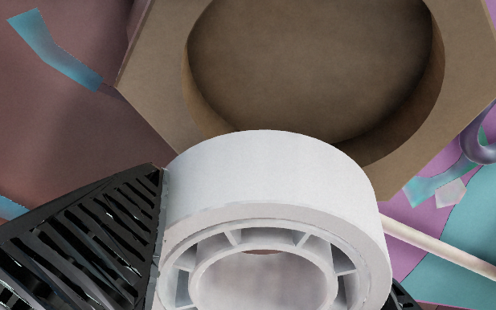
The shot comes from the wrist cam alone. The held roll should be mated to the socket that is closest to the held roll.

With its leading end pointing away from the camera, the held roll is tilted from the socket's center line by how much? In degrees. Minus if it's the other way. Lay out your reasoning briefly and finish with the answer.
If it were straight, the held roll would be seen about 48° from end-on
It's seen about 47° from end-on
Its back end leans 48 - 47 = 1° toward the camera, so its leading end points away from the camera
=> +1

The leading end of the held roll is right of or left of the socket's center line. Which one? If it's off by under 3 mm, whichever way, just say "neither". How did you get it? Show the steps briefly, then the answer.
Leading end at (262, 217), socket at (310, 85)
Gap along the axis ≈ 16.8 mm
Pushed straight in, it lands at (263, 167)
Its miss has a component of 49.7 px left
Scale that way ≈ 4.22 px/mm
Offset = 49.7 / 4.22 = 11.8 mm
=> left

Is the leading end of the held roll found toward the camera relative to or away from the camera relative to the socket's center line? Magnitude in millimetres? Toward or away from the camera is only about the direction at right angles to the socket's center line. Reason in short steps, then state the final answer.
Leading end at (262, 217), socket at (310, 85)
Gap along the axis ≈ 16.8 mm
Pushed straight in, it lands at (263, 167)
Its miss has a component of 80.3 px away from the camera
Scale that way ≈ 3.26 px/mm
Offset = 80.3 / 3.26 = 24.6 mm
=> away, 24.6 mm

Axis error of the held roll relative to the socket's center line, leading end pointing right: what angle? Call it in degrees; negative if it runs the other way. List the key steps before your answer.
Leading end at (262, 217)
20 mm back along its center line: (262, 290)
If it were straight, that would be at (260, 291)
The difference has a component of 2.3 px right
At about 4.91 px/mm, that's 2.3 / 4.91 = 0.5 mm
Its back end leans asin(0.5 / 20) = 1° that way, so its leading end points left
=> -1
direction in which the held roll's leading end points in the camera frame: [0.01, -0.66, 0.75]
